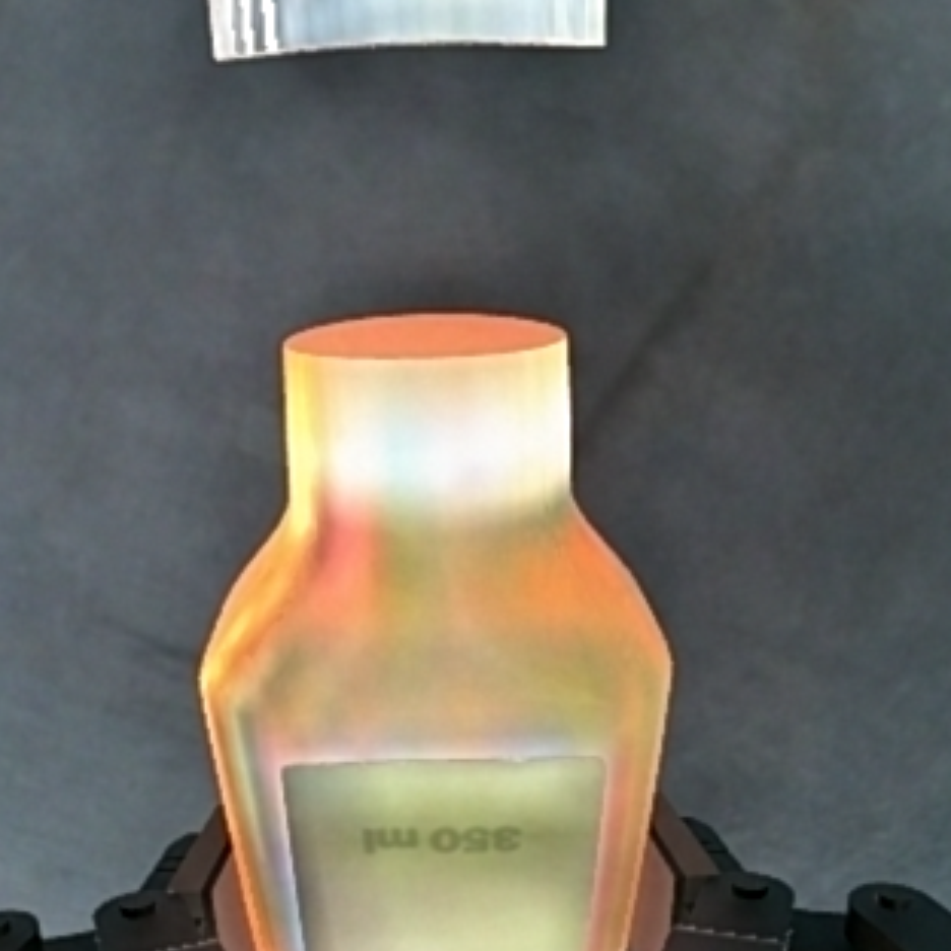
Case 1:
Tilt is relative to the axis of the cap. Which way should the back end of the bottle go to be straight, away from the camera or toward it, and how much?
Away from the camera, 9 degrees.

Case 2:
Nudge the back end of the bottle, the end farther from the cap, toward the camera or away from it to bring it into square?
Away from it
